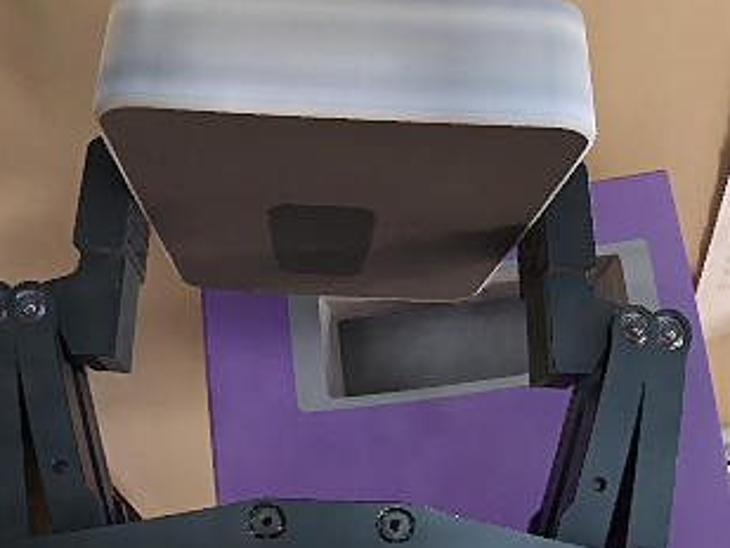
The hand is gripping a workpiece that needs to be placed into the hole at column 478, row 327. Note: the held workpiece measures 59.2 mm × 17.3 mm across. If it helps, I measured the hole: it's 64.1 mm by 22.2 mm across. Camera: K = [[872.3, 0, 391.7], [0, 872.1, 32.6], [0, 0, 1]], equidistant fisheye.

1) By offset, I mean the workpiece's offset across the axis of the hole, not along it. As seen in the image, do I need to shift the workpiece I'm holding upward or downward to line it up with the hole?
downward
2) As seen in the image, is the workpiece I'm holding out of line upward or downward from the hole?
upward
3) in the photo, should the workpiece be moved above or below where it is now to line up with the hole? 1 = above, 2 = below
2
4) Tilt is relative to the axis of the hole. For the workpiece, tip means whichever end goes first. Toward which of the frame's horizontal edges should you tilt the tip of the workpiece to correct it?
Toward the top edge
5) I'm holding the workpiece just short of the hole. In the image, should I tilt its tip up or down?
Up
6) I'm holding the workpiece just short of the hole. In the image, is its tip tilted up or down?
Down
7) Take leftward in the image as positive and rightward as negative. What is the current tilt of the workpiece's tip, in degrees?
8.2°
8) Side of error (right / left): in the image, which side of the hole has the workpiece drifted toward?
Left
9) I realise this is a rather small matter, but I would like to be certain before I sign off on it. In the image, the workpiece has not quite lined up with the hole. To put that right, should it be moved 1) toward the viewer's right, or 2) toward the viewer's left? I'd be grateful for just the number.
1
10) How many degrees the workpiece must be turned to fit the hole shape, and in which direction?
7.2° counterclockwise
